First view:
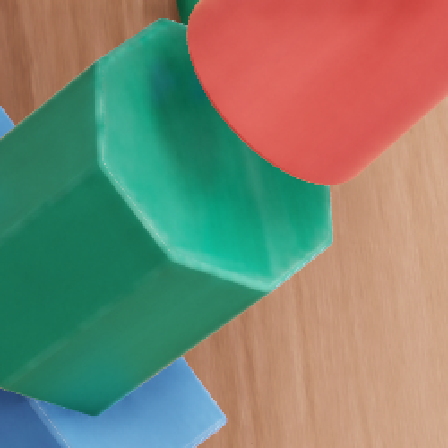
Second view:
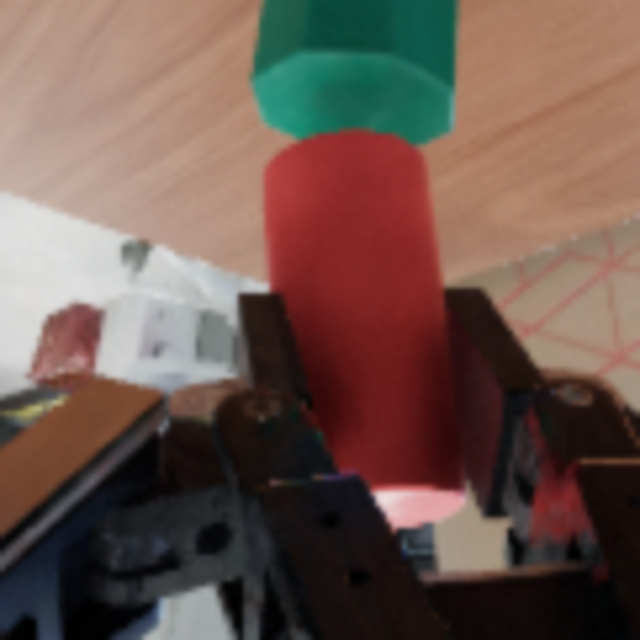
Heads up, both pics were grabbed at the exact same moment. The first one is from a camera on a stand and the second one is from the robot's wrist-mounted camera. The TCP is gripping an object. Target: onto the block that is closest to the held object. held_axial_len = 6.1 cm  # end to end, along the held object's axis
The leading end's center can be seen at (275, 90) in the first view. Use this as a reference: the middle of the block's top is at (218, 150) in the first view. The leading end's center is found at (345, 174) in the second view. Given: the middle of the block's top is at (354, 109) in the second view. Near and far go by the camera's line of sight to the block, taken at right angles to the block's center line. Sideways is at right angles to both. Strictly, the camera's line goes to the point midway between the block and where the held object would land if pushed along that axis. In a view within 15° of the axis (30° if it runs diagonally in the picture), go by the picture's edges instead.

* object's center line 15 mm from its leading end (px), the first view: (352, 21)
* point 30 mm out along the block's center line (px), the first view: (360, 40)
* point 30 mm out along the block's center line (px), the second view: (341, 259)
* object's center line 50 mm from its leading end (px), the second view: (367, 446)
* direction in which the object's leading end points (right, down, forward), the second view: [0.00, -0.88, 0.47]
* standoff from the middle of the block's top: 14.3 mm
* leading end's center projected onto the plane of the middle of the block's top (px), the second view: (351, 105)
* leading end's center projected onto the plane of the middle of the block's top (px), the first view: (209, 142)
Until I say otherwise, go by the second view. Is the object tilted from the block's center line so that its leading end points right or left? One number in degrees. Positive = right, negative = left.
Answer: -9
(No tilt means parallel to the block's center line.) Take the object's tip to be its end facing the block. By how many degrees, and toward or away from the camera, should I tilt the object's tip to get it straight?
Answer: 5 degrees, toward the camera.
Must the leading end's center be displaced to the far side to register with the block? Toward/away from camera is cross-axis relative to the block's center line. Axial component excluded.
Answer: yes
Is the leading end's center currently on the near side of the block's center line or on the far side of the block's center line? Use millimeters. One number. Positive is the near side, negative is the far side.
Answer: 1.5
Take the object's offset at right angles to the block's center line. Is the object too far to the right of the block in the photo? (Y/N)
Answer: N
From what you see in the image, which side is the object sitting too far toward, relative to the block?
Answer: The left
